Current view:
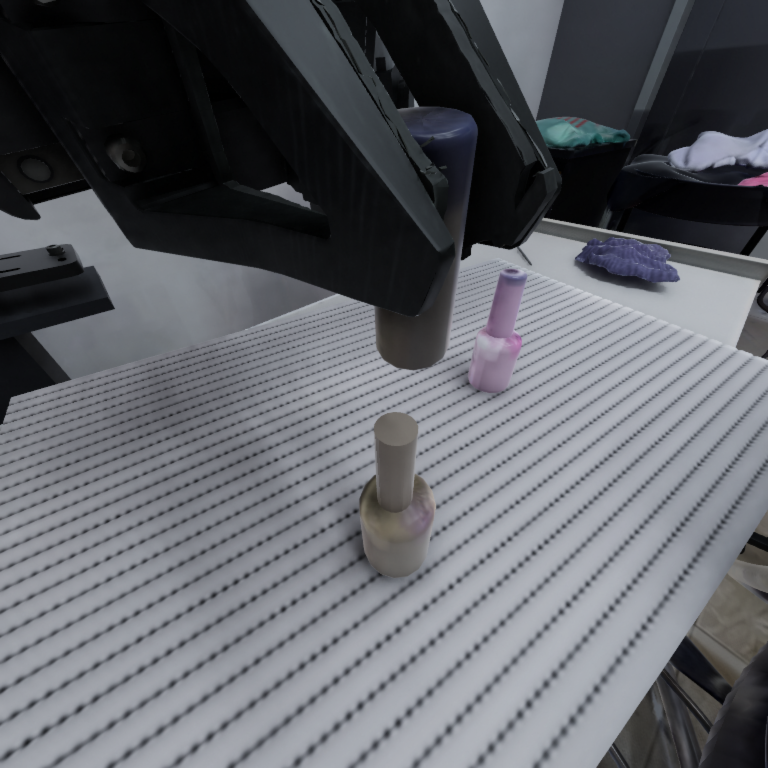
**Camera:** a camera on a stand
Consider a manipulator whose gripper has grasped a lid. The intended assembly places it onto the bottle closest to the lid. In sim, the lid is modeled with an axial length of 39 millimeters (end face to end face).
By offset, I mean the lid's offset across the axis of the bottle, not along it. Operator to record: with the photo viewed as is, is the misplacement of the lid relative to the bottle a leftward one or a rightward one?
Rightward
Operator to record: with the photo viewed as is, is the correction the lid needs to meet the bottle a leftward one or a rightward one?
Leftward
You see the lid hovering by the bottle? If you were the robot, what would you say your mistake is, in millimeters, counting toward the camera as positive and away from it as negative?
-1.9 mm
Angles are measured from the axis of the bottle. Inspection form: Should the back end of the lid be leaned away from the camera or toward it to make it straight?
The back end should be leaned 11° away from the camera.
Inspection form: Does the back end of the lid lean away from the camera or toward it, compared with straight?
The back end leans 11° toward the camera.
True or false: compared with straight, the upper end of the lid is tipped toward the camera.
True
